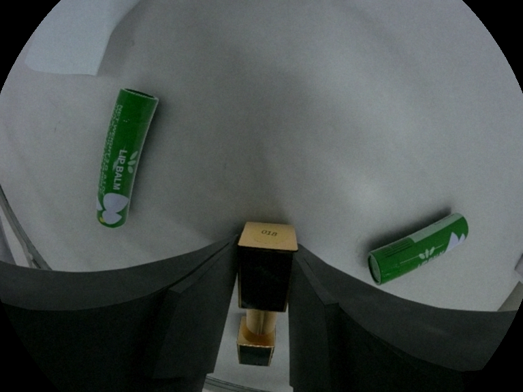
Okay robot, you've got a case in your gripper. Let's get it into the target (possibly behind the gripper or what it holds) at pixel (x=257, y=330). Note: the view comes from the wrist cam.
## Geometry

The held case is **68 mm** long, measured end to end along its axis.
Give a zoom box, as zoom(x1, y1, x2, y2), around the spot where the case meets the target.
zoom(180, 230, 300, 350)
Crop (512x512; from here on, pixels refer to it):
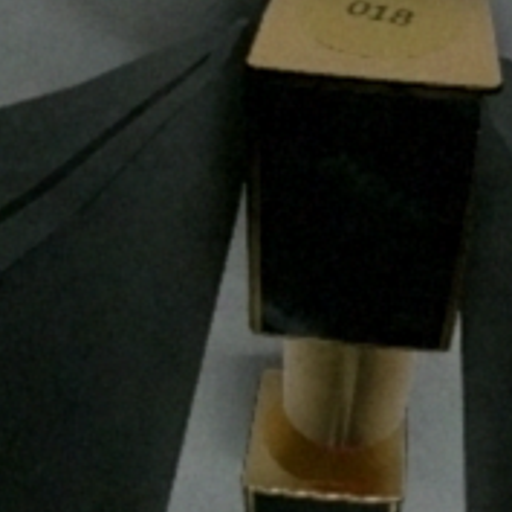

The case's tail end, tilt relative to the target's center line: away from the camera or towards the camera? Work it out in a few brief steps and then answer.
If it were straight, the case would be seen about 32° from end-on
It's seen about 34° from end-on
Its tail end leans 34 - 32 = 2° away from the camera, so its leading end points towards the camera
Answer: Away

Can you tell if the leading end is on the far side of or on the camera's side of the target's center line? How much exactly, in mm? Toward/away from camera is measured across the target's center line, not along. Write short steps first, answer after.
Leading end at (343, 419), target at (328, 431)
Gap along the axis ≈ 4.5 mm
Pushed straight in, it lands at (341, 434)
Its miss has a component of 2.4 px towards the camera
Scale that way ≈ 5.35 px/mm
Offset = 2.4 / 5.35 = 0.4 mm
Answer: 0.4 mm to the camera's side

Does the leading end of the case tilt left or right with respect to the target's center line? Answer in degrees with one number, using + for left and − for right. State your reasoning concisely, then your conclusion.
Leading end at (343, 419)
50 mm back along its center line: (367, 161)
If it were straight, that would be at (365, 171)
The difference has a component of 1.7 px right
At about 9.28 px/mm, that's 1.7 / 9.28 = 0.2 mm
Its tail end leans asin(0.2 / 50) = 0° that way
Answer: 0
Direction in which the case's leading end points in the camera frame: [-0.06, 0.96, 0.28]
